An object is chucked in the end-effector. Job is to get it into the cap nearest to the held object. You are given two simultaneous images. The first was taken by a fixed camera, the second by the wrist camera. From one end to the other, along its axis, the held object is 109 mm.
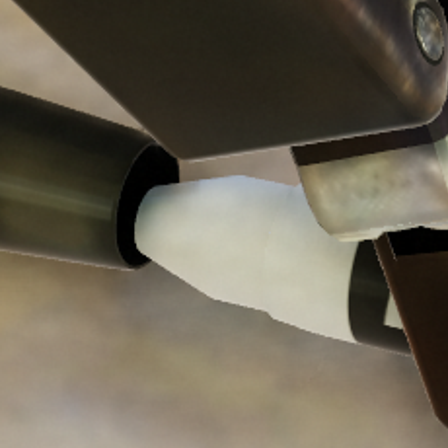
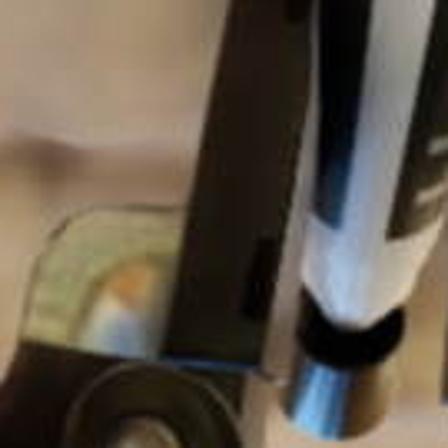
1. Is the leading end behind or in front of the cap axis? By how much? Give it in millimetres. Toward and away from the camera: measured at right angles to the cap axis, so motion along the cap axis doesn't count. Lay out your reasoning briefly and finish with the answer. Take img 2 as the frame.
Img 2: leading end at (352, 304), cap at (349, 317)
Img 1: leading end at (151, 220), cap at (147, 204)
Let g be the gap along the axis, d the offset away from img 2's camera, and s the offset to the right in img 2
s ≈ 0.0 mm
In img 2 it looks 1.9 mm out along the axis: 0.49 g + 0.87 d = 1.9
In img 1 it looks 0.8 mm out along the axis: 0.9 g + 0.21 d - 0.39 s = 0.8
Solving: g = 0.4 mm, d = 1.9 mm
=> behind, 1.9 mm
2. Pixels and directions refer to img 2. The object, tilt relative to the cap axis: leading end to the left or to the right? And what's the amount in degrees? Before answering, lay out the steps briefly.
Leading end at (352, 304)
50 mm back along its center line: (400, 25)
If it were straight, that would be at (406, 21)
The difference has a component of 4.4 px to the left
At about 11.27 px/mm, that's 4.4 / 11.27 = 0.4 mm
Its rear end leans asin(0.4 / 50) = 0° that way
=> 0°
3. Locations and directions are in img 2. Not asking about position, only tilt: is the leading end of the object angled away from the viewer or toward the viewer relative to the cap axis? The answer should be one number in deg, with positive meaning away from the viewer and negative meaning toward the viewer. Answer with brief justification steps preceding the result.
Leading end at (352, 304)
50 mm back along its center line: (400, 25)
If it were straight, that would be at (406, 21)
The difference has a component of 4.8 px toward the viewer
At about 7.17 px/mm, that's 4.8 / 7.17 = 0.7 mm
Its rear end leans asin(0.7 / 50) = 1° that way, so its leading end points away from the viewer
=> +1
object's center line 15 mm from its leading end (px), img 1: (268, 245)
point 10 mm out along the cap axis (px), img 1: (224, 222)
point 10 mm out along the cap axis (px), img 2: (356, 279)
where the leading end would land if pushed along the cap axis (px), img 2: (351, 306)
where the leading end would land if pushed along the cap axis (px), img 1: (147, 219)
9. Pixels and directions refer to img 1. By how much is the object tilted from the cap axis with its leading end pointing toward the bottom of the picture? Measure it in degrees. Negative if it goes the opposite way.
+1
